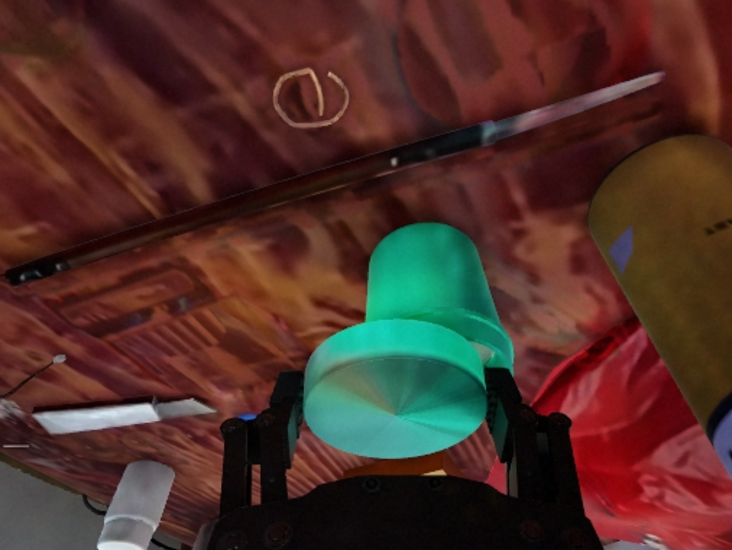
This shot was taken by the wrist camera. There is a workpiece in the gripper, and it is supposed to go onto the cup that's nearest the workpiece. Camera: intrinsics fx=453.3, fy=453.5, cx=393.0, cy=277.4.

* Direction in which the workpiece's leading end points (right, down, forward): [-0.03, -0.67, 0.74]
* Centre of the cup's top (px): (437, 384)
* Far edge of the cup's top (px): (438, 424)
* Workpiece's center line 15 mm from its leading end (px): (395, 414)
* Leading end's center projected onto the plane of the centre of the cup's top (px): (394, 371)
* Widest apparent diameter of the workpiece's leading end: 178 px
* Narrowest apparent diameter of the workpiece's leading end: 105 px
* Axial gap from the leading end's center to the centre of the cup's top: 4 mm
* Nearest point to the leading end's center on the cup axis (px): (438, 391)
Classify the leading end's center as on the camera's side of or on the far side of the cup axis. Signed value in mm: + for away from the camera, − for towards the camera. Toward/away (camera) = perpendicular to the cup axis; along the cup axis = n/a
-10
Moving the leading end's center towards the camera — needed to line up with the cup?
No
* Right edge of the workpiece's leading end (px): (482, 372)
